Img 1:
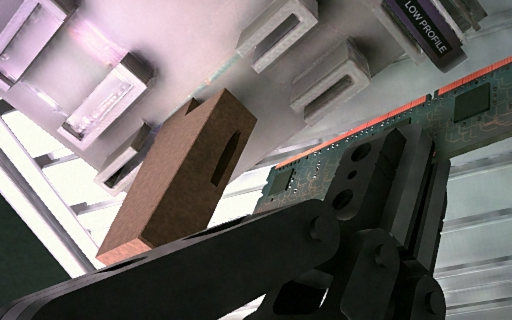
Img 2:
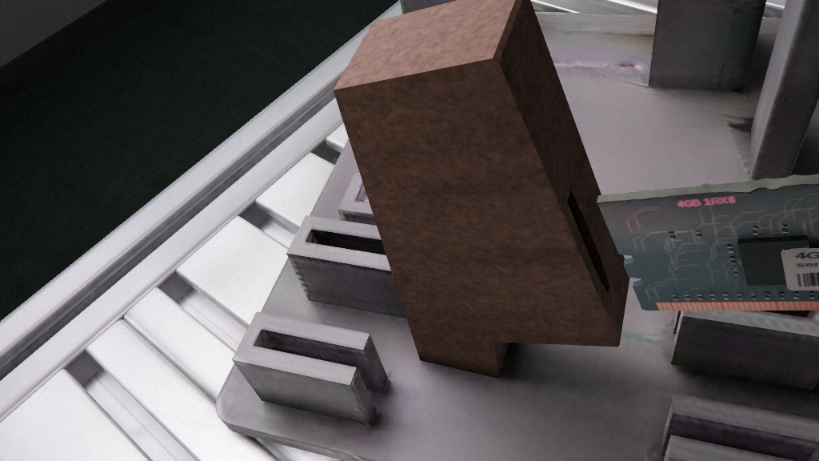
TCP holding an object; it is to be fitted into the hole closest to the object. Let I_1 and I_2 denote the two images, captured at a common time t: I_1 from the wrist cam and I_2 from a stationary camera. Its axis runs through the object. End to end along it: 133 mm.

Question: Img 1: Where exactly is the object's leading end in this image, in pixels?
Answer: [260, 196]
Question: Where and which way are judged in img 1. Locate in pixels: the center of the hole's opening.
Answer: [226, 155]
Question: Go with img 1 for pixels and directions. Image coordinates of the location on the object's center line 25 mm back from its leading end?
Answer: [308, 176]
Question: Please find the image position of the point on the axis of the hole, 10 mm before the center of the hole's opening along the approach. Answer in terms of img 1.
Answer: [242, 146]
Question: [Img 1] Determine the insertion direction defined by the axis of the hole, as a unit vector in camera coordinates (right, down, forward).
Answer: [-0.67, 0.34, 0.66]
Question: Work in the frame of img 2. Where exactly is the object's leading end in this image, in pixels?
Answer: [621, 257]
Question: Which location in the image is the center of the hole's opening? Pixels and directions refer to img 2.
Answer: [590, 245]
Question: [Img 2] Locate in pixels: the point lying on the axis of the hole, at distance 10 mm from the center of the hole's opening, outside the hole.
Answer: [639, 243]
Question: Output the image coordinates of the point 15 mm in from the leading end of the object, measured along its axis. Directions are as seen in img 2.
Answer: [714, 253]
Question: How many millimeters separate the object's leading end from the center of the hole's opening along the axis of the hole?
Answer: 11.8 mm
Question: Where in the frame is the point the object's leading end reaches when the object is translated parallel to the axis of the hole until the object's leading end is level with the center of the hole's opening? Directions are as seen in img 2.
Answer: [556, 259]
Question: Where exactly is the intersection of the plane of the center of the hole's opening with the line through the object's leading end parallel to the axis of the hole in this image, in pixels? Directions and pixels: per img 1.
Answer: [241, 204]
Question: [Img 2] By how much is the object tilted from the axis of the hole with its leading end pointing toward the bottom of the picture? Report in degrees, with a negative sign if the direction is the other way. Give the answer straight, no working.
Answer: 1
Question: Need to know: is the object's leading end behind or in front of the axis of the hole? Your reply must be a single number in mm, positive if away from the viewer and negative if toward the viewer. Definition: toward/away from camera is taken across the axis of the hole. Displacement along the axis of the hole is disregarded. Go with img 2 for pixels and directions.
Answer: -21.0
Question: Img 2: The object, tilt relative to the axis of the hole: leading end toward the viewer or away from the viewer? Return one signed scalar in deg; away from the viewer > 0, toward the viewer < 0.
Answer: 1
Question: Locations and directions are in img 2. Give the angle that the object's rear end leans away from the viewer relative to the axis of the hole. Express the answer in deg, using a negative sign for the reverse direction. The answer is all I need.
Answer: -1
